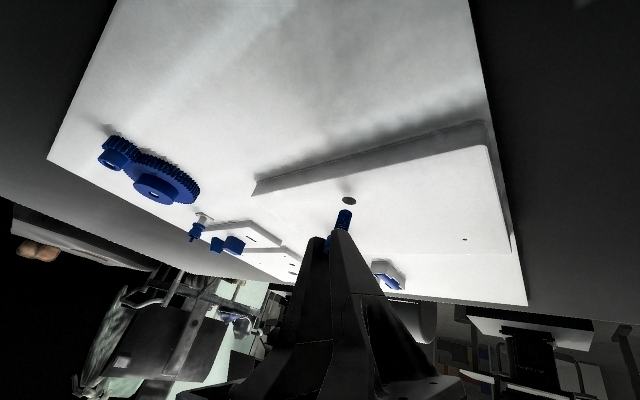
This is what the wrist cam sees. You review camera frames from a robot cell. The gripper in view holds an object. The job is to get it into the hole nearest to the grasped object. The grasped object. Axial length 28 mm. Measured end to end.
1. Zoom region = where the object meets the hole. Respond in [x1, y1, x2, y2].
[300, 160, 400, 260]
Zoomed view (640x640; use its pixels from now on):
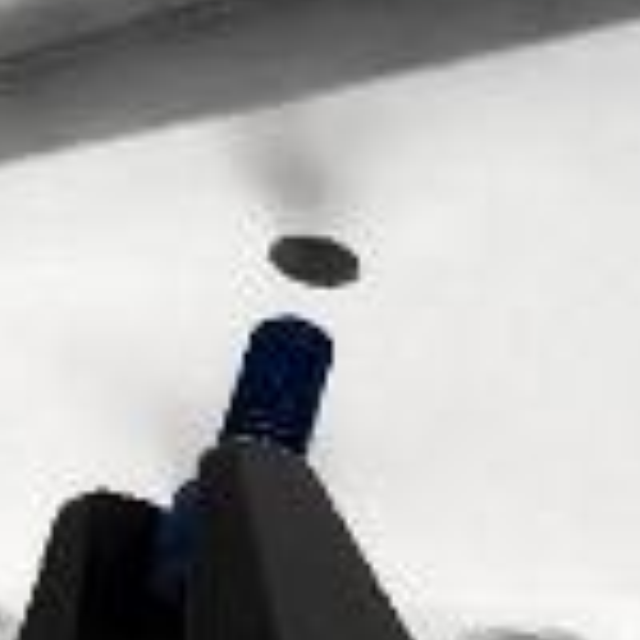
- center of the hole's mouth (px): [314, 262]
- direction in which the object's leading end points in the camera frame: [0.28, -0.72, 0.64]
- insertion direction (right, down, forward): [0.25, -0.83, 0.50]
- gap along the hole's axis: 9.0 mm
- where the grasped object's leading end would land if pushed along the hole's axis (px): [311, 261]
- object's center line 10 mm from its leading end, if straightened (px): [271, 433]
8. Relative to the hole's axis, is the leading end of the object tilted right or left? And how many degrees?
right, 2.2 degrees
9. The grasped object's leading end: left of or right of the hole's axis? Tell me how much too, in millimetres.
left, 0.3 mm
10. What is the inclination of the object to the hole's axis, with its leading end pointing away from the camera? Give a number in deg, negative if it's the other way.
10.1
